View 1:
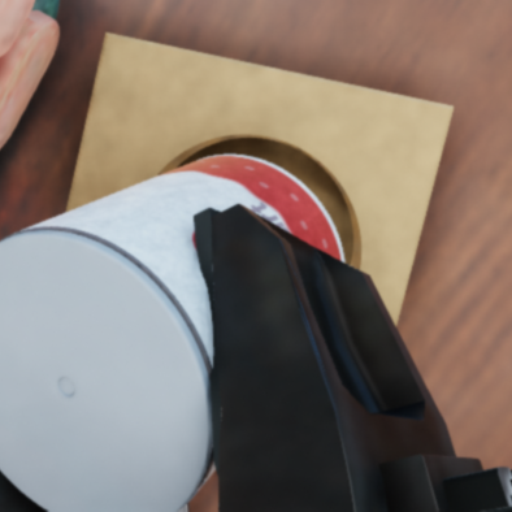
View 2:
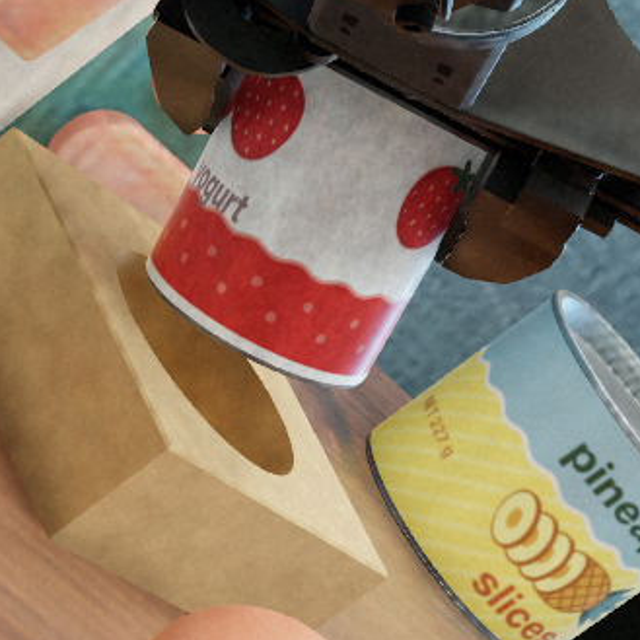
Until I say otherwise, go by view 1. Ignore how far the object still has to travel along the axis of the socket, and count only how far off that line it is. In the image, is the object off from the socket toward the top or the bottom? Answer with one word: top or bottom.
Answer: bottom

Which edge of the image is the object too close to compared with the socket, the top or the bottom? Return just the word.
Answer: bottom

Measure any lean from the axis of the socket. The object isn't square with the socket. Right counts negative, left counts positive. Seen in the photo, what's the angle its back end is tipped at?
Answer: 20°

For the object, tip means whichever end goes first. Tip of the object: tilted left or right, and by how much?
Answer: Right by 20°

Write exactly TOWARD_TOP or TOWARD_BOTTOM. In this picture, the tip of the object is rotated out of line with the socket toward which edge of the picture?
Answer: TOWARD_TOP

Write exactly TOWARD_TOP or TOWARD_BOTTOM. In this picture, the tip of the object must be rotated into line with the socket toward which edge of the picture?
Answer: TOWARD_BOTTOM
